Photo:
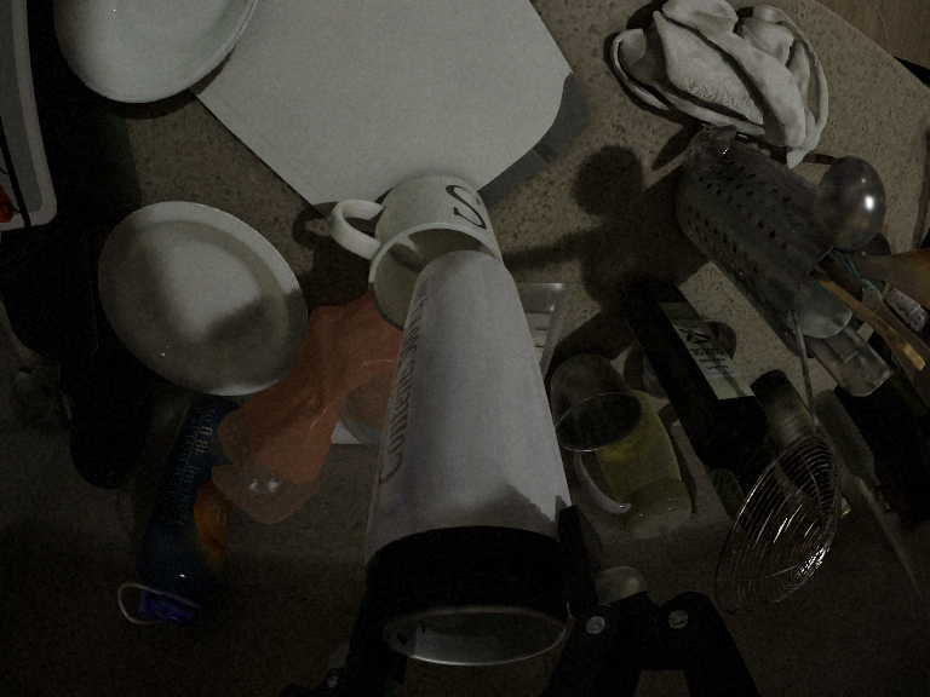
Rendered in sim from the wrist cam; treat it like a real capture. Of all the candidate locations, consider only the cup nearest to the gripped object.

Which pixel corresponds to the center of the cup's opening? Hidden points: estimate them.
(437, 286)
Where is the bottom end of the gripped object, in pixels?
(465, 298)
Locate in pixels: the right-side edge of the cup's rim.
(501, 278)
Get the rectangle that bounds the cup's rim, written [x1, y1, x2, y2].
[374, 228, 500, 335]
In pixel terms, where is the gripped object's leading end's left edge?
(413, 303)
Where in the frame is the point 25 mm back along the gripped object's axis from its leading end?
(465, 316)
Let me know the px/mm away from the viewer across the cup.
1.2
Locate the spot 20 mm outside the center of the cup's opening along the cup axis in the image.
(439, 303)
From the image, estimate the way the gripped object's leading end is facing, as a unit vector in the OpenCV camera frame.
[-0.01, -0.55, 0.83]
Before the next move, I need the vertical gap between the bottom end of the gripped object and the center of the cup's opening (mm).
8
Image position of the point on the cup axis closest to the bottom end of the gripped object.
(438, 292)
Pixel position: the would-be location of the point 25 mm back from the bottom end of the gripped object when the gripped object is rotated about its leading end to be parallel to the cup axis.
(469, 321)
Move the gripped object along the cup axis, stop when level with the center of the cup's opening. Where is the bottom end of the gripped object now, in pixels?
(464, 291)
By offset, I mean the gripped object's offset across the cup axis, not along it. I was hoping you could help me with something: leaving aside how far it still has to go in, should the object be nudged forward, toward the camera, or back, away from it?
forward
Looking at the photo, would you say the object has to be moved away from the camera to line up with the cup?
No
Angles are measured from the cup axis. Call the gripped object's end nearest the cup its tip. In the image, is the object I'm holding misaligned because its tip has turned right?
Yes
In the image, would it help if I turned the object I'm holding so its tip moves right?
No
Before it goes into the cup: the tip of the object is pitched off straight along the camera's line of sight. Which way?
Away from the lens
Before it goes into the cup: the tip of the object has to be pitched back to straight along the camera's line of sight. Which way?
Toward the lens
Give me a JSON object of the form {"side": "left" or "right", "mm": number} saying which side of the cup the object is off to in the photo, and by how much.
{"side": "right", "mm": 17}
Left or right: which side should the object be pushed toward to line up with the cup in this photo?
left
